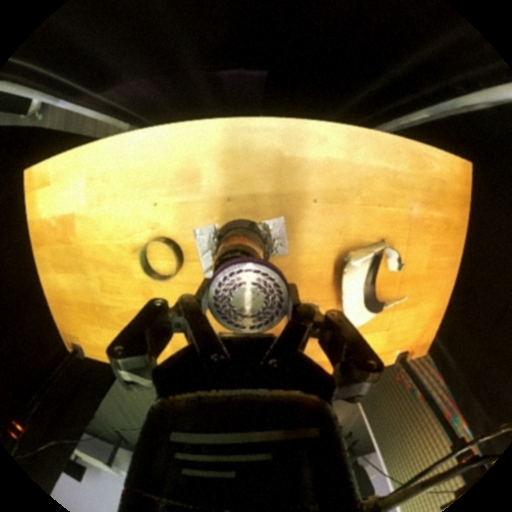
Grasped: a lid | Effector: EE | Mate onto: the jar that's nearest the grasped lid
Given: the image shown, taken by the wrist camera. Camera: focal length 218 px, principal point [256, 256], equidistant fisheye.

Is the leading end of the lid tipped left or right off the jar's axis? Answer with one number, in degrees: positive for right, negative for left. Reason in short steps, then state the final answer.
Leading end at [248, 295]
10 mm back along its center line: [248, 301]
If it were straight, that would be at [248, 302]
The difference has a component of 0.0 px right
At about 1.31 px/mm, that's 0.0 / 1.31 = 0.0 mm
Its rear end leans asin(0.0 / 10) = 0° that way
Final answer: 0
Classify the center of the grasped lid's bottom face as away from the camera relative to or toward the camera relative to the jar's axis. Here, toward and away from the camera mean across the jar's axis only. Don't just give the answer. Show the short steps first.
Leading end at [248, 295], jar at [236, 278]
Gap along the axis ≈ 91.9 mm
Pushed straight on, it lands at [250, 258]
Its miss has a component of 20.8 px toward the camera
Scale that way ≈ 0.76 px/mm
Offset = 20.8 / 0.76 = 27.4 mm
Final answer: toward
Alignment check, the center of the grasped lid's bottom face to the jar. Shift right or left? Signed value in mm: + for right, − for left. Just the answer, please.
-13.9
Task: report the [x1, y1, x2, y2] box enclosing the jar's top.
[212, 255, 260, 299]
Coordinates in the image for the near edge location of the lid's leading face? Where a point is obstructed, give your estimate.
[254, 256]
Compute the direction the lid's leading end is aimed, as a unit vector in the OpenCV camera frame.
[-0.01, -0.28, 0.96]
